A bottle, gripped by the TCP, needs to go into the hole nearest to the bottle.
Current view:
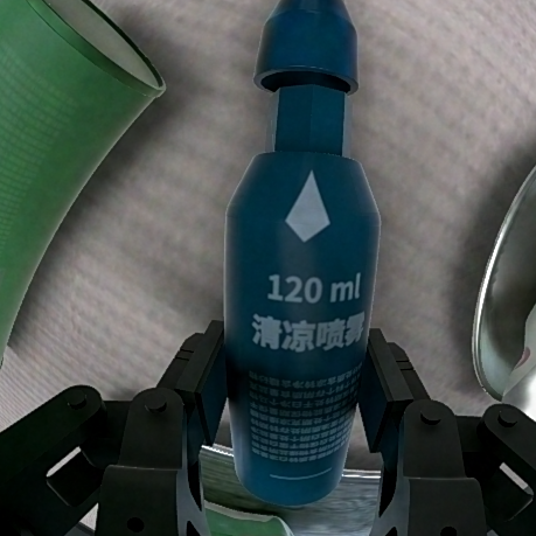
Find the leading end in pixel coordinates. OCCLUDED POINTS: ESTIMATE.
(311,100)
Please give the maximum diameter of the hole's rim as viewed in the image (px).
90 px
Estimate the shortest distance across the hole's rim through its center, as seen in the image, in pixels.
26 px
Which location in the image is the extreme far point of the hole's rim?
(305,97)
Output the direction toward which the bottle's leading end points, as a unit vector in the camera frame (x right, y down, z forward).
[0.07, -0.99, -0.08]
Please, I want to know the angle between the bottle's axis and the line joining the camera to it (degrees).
69.6°
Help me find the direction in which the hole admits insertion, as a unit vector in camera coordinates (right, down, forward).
[0.07, -0.98, -0.18]
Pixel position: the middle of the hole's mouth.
(305,86)
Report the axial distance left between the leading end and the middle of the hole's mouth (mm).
3 mm
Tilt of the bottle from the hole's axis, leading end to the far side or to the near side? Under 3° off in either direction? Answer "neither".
Far side
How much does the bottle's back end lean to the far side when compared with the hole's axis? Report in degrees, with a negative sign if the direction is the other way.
-5.8
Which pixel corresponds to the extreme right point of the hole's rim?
(350,90)
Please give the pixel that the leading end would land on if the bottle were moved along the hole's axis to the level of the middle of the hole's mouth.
(312,89)
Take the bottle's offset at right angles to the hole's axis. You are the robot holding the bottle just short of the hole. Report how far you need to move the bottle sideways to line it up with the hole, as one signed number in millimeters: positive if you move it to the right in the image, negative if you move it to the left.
-2 mm
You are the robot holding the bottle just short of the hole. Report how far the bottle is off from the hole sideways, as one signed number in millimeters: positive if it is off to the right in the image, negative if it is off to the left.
+2 mm
